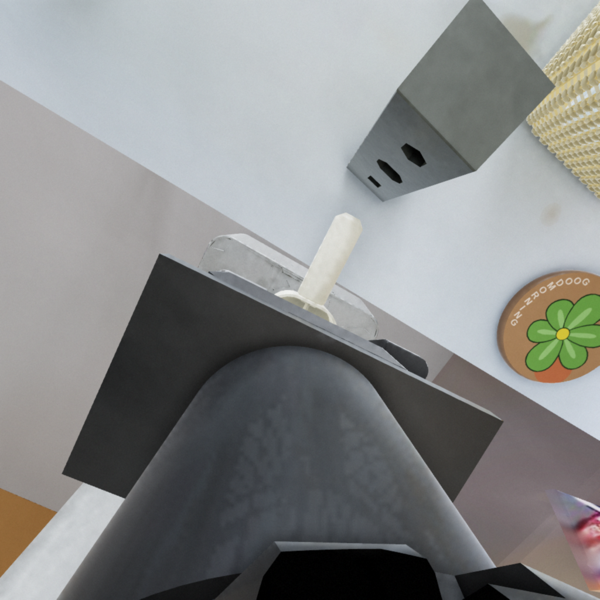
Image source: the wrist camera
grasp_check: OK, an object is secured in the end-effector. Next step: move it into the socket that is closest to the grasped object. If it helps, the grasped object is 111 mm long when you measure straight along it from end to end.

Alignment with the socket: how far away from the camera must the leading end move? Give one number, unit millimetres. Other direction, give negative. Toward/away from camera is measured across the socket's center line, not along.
0.0
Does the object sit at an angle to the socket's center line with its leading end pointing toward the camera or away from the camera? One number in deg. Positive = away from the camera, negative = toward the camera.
7
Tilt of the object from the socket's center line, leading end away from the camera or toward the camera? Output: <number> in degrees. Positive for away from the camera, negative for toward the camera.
7
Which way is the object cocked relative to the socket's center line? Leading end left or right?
Left
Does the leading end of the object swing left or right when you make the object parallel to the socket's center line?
Right
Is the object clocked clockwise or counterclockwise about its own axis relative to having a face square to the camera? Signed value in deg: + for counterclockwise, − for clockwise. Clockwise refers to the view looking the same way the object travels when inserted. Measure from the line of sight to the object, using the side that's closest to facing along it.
-8
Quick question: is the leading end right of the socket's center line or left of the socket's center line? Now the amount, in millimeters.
Right, 0.7 mm
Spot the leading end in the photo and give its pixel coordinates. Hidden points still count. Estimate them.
(352, 216)
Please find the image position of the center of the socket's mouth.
(389, 171)
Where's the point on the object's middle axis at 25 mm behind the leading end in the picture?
(331, 256)
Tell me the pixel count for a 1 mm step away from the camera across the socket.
0.6
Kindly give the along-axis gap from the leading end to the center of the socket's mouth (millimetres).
30.7 mm
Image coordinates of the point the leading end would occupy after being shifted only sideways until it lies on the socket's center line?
(351, 216)
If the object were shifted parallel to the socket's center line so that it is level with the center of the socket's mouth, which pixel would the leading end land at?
(390, 172)
